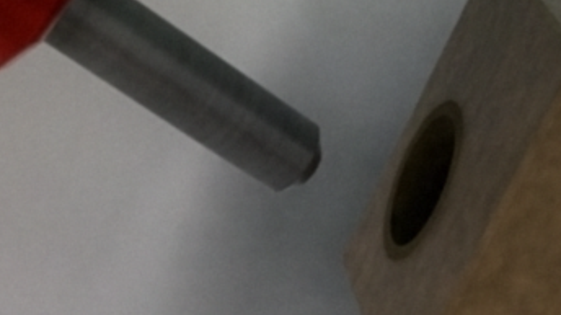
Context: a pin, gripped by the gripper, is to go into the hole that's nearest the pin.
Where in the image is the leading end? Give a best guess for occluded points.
(307, 166)
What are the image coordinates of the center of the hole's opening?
(421, 180)
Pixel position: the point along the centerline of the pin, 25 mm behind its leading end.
(69, 6)
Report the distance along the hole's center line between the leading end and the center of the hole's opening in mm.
9 mm
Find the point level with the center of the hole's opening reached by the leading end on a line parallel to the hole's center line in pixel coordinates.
(397, 200)
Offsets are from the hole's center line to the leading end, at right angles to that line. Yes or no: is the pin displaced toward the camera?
No
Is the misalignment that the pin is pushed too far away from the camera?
Yes
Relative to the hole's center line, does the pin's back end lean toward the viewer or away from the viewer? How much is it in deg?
toward, 10°
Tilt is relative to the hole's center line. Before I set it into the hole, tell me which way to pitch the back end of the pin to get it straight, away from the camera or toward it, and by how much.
Away from the camera by 10°
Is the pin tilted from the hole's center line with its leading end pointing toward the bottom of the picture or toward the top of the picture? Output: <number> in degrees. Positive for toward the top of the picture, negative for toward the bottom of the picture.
-12
